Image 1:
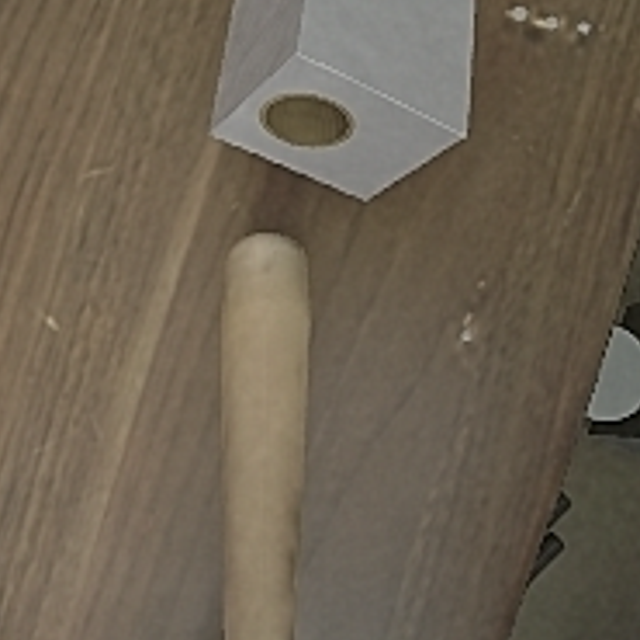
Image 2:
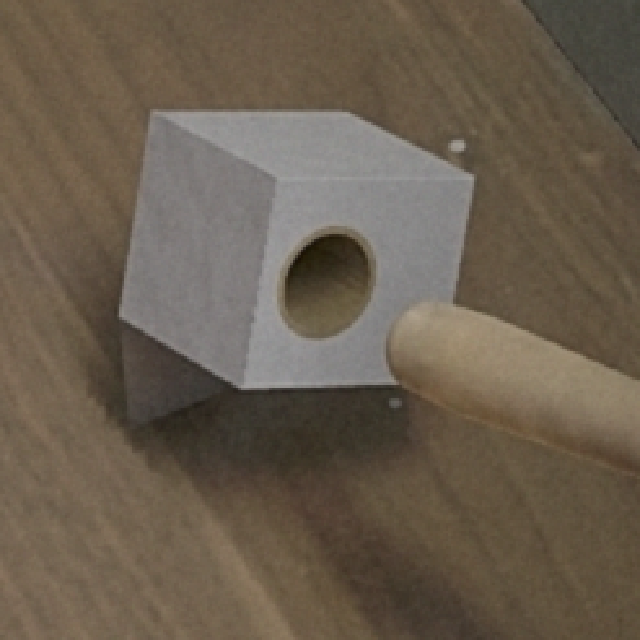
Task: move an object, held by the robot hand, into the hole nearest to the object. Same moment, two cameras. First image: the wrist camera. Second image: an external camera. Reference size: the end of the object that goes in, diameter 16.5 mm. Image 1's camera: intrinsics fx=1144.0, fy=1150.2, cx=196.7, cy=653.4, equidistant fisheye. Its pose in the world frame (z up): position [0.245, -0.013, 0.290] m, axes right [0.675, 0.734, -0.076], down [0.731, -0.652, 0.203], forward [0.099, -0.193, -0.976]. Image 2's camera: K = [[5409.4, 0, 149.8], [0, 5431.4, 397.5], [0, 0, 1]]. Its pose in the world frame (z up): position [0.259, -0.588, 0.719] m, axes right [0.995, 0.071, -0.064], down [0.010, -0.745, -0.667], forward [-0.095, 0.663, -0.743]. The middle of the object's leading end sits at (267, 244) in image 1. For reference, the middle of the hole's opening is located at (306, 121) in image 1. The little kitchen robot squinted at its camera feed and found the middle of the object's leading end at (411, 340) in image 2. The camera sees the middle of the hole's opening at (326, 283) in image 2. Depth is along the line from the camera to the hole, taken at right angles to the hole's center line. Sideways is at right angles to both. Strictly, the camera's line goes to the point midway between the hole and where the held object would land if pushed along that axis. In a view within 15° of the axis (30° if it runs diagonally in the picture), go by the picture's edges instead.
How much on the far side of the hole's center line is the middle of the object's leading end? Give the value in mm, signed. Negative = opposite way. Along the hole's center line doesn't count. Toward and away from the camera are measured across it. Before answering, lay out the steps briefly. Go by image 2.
Image 2: leading end at (411, 340), hole at (326, 283)
Image 1: leading end at (267, 244), hole at (306, 121)
Let g be the gap along the axis, d the offset away from image 2's camera, and s the offset downward in image 2
s ≈ 1.5 mm
In image 2 it looks 16.6 mm out along the axis: 0.63 g + 0.78 d = 16.6
In image 1 it looks -4.1 mm across the axis (right is positive): 0.63 d - 0.78 s = -4.1
Solving: g = 32.1 mm, d = -4.7 mm
=> -4.7
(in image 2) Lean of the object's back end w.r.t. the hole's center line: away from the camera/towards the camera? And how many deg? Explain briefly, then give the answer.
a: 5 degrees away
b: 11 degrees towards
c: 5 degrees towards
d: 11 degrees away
If it were straight, the object would be seen about 40° from end-on
It's seen about 45° from end-on
Its back end leans 45 - 40 = 5° away from the camera, so its leading end points towards the camera
=> a
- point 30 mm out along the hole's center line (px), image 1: (288, 243)
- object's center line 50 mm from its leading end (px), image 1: (262, 492)
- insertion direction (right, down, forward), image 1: [0.15, -0.98, 0.13]
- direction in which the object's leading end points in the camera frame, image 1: [0.03, -0.99, 0.13]
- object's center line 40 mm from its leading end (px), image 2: (577, 406)
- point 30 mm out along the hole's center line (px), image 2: (427, 338)
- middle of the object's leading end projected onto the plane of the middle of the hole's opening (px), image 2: (303, 280)
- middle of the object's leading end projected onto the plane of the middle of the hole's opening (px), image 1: (287, 110)
